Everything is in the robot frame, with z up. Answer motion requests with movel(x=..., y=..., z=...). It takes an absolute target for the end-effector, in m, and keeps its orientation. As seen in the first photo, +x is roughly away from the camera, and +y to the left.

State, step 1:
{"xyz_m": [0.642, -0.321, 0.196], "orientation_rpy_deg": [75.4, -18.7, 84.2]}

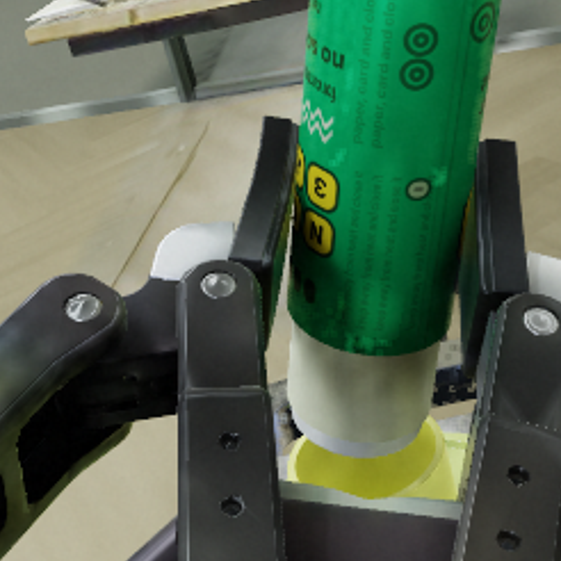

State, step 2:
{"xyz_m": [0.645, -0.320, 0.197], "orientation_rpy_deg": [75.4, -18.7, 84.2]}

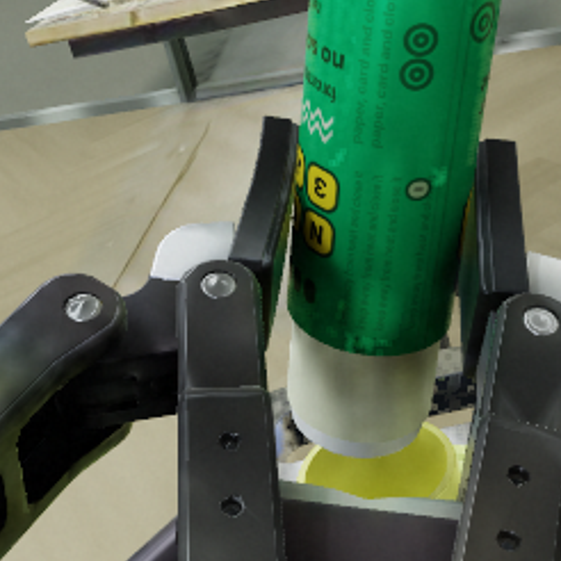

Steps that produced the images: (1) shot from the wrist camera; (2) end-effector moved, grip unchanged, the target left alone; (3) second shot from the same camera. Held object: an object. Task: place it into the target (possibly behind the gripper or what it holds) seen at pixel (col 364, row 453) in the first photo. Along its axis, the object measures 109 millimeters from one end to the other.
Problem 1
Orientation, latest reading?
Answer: [75.4, -18.7, 84.2]
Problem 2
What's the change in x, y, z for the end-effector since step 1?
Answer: [0.003, 0.001, 0.001]
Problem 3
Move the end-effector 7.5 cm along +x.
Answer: movel(x=0.720, y=-0.320, z=0.197)
